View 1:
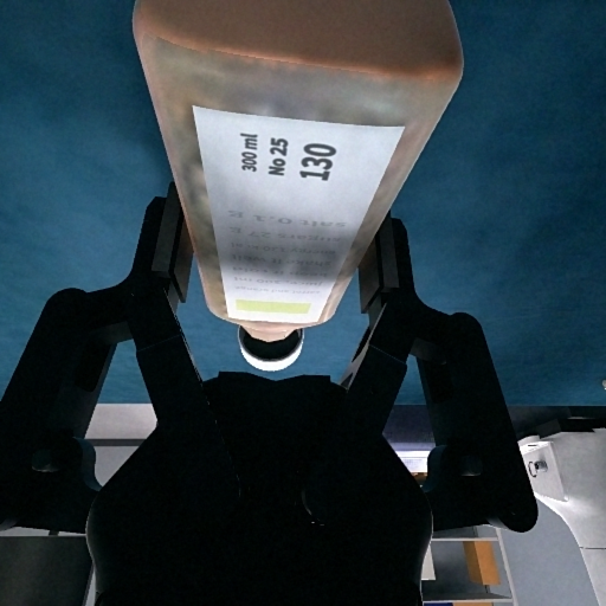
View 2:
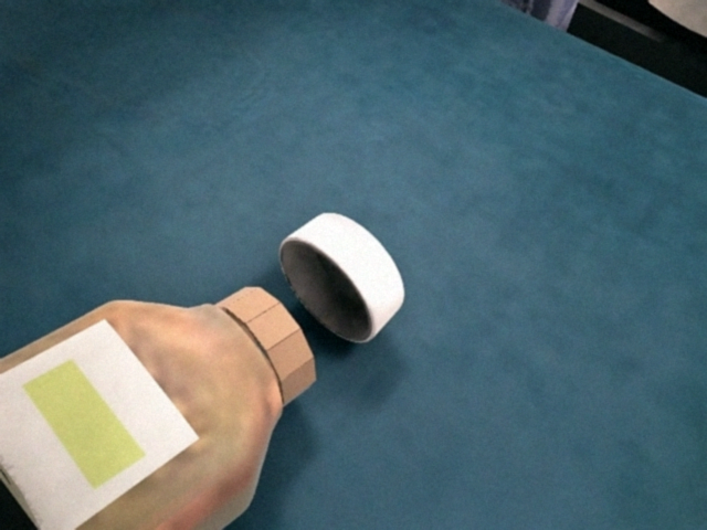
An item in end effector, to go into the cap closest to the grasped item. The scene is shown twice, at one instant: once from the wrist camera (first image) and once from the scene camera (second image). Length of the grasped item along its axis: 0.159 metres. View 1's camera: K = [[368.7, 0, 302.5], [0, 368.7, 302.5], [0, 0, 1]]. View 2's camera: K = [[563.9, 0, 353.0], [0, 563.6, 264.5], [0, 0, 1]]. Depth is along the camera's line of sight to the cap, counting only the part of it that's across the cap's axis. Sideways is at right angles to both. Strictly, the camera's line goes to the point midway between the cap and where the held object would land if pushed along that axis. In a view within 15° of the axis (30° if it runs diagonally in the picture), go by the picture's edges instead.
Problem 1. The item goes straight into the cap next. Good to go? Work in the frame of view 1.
Not yet. Tilt the item's tail end 4.0 degrees left and 8.5 degrees farther from the camera, pivoting on its leading end. Move the item 1.8 mm closer to the camera. Then guide it straight in.
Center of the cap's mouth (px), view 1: [270, 331]
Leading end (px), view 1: [269, 312]
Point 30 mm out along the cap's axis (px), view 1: [269, 306]
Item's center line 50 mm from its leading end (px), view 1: [274, 271]
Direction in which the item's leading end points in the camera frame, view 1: [-0.13, 0.40, 0.91]
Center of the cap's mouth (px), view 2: [324, 292]
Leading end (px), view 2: [276, 338]
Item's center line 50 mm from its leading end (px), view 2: [120, 440]
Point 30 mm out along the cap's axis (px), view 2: [253, 355]
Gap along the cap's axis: 20.9 mm
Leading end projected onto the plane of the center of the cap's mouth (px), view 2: [324, 295]
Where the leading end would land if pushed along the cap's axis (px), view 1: [270, 329]
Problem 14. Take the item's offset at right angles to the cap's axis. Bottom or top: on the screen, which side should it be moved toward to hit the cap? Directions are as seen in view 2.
top
